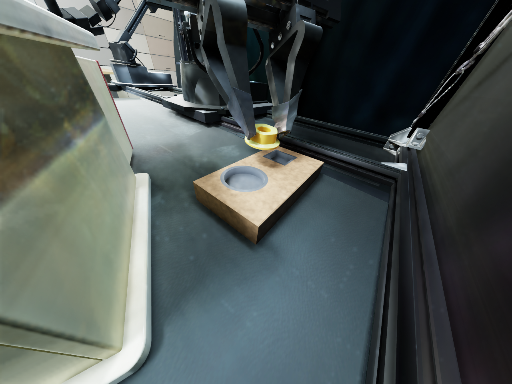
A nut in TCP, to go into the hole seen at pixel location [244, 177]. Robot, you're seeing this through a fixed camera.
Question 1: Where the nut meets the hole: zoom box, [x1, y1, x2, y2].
[190, 110, 290, 210]
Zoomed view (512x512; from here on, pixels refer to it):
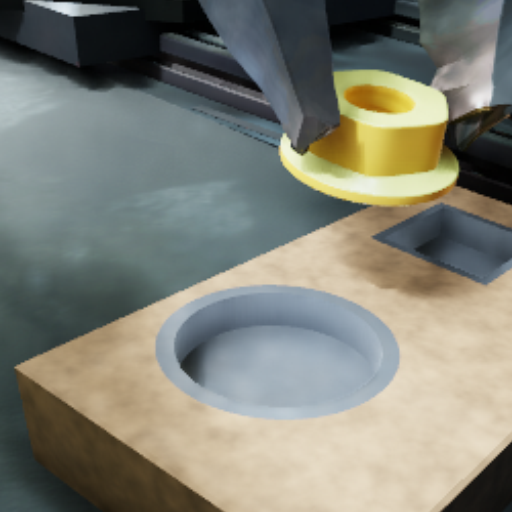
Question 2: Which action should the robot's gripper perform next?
Swing the nut's top 2.8° to the left and 4.9° further from the camera, pivoting on its bottom. Shift the nut 14.2 mm to the left and 27.8 mm nearer to the camera. Then guide it straight in.
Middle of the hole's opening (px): (279, 344)
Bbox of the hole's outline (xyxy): [173, 292, 382, 407]
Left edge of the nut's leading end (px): (279, 151)
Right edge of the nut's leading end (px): (456, 175)
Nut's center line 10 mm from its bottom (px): (377, 112)
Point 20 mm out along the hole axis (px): (283, 244)
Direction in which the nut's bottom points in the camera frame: [-0.13, 0.72, 0.68]
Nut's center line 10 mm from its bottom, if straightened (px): (374, 110)
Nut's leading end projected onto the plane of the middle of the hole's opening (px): (356, 279)
